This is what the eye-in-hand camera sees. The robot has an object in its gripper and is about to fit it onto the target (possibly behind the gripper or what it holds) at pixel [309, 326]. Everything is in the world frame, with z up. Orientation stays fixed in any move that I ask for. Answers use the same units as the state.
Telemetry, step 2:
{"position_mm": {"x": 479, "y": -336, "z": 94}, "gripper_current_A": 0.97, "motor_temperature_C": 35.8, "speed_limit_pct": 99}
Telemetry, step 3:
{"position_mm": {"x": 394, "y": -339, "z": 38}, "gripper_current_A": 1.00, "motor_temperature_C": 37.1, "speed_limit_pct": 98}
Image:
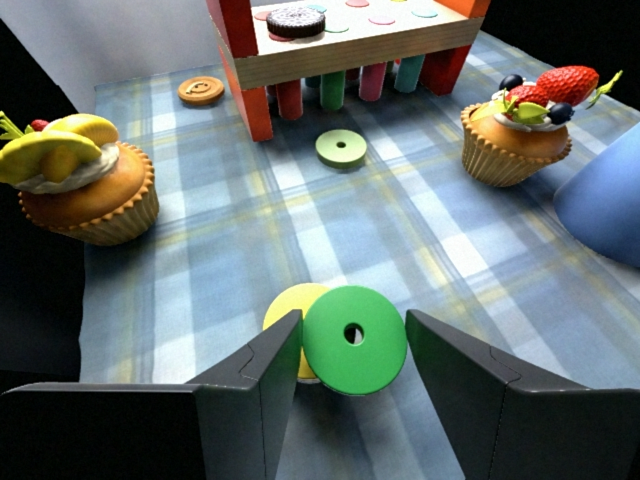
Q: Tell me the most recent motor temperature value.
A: 37.1 C
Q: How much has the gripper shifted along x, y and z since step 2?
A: {"x": -85, "y": -3, "z": -56}
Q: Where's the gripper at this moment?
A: {"x": 394, "y": -339, "z": 38}
